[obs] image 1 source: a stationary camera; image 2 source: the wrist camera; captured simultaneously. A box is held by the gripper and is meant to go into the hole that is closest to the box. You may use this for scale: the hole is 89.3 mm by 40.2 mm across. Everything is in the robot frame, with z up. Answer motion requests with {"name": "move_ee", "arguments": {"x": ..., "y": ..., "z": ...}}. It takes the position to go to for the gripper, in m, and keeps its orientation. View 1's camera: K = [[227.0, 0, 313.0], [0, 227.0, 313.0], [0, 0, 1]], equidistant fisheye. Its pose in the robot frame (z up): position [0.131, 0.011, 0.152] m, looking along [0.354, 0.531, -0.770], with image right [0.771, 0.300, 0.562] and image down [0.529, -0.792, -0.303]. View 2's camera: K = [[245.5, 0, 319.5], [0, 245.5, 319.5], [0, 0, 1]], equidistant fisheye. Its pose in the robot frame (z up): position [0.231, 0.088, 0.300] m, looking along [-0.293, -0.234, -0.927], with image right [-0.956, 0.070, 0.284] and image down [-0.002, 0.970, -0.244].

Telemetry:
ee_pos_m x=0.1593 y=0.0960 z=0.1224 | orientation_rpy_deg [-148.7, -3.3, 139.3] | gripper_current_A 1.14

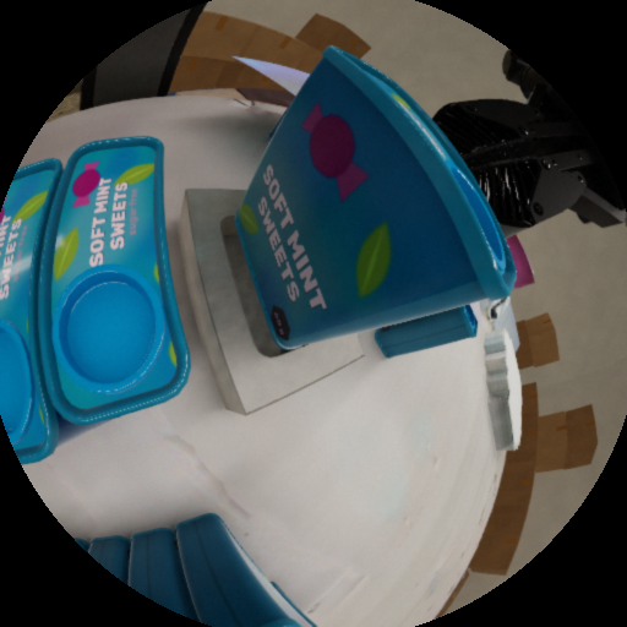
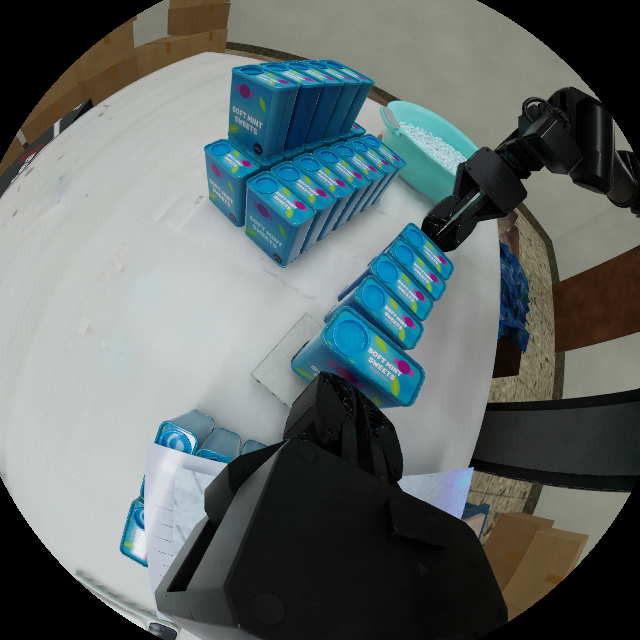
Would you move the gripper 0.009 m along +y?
{"name": "move_ee", "arguments": {"x": 0.1593, "y": 0.1050, "z": 0.1224}}
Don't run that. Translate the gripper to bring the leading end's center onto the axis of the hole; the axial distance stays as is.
{"name": "move_ee", "arguments": {"x": 0.1553, "y": 0.0937, "z": 0.1224}}
